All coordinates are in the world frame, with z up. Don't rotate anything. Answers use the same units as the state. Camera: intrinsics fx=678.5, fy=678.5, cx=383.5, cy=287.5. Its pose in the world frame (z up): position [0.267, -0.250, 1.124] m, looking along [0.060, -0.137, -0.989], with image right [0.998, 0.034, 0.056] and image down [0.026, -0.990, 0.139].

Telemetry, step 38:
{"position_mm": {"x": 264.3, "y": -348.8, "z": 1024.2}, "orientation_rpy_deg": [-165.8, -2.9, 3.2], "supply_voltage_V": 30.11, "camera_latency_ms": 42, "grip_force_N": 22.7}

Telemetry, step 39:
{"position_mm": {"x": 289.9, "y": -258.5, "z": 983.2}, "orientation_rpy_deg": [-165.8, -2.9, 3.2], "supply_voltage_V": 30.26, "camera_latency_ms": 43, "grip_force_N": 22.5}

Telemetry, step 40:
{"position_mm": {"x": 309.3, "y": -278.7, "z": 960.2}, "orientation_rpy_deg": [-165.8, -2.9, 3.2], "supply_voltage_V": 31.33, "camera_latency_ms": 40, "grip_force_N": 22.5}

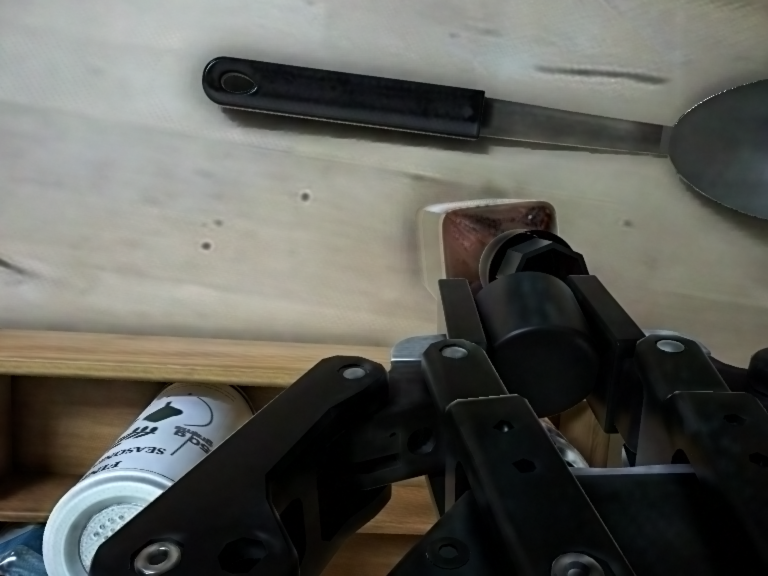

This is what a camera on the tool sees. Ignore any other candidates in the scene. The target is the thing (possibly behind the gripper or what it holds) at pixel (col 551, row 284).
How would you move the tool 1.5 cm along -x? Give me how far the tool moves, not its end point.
{"x": -15.0, "y": 0.0, "z": 0.0}
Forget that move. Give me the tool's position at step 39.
{"x": 289.9, "y": -258.5, "z": 983.2}
